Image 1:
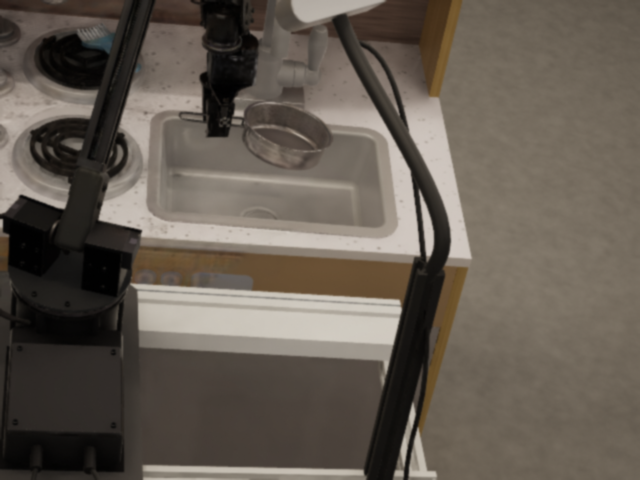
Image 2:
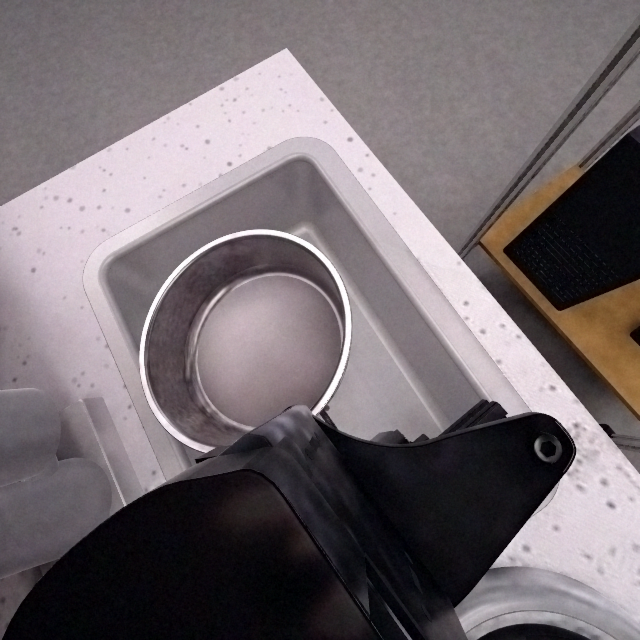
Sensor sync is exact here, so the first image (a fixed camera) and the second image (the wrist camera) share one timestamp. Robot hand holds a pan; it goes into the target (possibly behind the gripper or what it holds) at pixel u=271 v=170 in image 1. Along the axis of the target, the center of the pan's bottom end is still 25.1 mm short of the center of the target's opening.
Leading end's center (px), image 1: (280, 149)
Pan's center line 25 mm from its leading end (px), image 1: (287, 129)
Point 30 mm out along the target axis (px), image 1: (275, 148)
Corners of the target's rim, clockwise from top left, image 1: (162, 115), (375, 134), (387, 228), (158, 210)
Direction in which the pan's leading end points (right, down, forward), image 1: [-0.29, 0.81, 0.51]
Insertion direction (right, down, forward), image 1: [-0.15, 0.75, 0.65]
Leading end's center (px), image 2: (265, 346)
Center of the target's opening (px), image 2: (290, 356)
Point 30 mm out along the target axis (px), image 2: (281, 349)
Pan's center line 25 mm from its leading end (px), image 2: (242, 333)
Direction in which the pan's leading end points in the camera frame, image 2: [0.26, 0.29, 0.92]
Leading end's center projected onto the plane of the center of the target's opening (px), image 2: (275, 353)
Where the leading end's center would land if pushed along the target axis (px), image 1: (277, 167)
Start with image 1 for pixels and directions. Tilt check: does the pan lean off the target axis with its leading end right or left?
Left
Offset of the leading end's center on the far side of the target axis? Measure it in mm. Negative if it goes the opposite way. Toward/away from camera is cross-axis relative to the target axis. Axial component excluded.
+7.1
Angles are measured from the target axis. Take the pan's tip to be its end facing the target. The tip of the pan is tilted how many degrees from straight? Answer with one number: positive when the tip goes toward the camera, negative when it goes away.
+9°
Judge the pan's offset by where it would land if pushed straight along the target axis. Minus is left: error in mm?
5.5 mm
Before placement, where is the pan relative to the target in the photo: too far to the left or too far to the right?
It's too far to the right.
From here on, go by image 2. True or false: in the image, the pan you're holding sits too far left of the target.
True
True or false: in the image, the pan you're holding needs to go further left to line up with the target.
False
